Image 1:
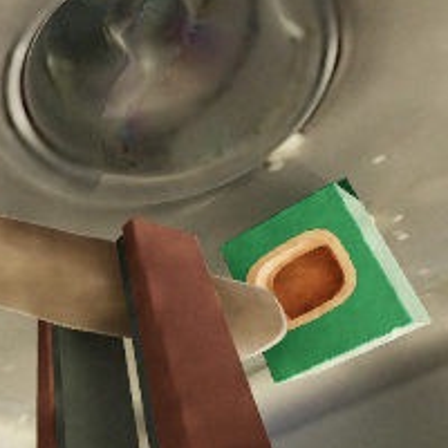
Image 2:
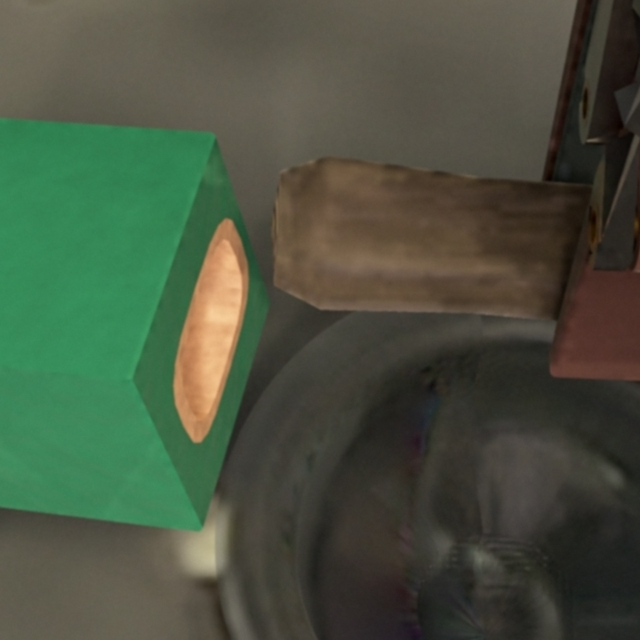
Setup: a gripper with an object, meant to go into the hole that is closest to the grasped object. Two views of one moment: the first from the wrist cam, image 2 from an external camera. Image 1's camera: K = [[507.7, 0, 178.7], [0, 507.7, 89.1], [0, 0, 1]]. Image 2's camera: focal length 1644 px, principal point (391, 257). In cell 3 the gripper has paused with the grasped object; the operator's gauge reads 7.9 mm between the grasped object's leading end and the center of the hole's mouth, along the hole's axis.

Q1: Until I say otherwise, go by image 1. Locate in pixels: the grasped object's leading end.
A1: (264, 329)
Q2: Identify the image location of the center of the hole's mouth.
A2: (298, 279)
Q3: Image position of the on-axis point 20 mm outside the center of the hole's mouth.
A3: (274, 275)
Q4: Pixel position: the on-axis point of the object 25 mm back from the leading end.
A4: (206, 314)
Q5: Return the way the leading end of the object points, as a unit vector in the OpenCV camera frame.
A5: [0.72, 0.42, 0.55]
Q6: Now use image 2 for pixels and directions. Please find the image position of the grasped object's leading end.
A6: (270, 226)
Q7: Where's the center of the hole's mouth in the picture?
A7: (213, 329)
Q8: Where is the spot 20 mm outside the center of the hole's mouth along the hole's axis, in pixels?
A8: (335, 341)
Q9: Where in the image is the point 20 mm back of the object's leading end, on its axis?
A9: (396, 237)
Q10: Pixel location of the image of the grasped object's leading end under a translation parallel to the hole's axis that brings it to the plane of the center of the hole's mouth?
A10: (223, 222)
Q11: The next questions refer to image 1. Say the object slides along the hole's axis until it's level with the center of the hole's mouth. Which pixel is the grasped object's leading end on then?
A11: (274, 329)
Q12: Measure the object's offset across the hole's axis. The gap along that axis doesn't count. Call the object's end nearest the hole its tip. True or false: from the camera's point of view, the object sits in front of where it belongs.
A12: False
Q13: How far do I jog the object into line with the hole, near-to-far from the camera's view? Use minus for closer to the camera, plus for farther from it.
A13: -8.4 mm
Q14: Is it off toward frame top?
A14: No
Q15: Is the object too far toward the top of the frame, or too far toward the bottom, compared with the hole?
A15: Too far toward the bottom
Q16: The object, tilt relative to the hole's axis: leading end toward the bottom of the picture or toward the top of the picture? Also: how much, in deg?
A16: 8° down
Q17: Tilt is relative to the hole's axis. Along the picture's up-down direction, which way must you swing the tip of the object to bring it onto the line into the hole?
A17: Upward
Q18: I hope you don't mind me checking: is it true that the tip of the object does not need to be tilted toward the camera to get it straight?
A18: Yes
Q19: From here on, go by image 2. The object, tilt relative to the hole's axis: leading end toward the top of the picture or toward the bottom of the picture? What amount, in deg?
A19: 0°
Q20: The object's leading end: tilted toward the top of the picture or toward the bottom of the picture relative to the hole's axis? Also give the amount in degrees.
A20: 0°
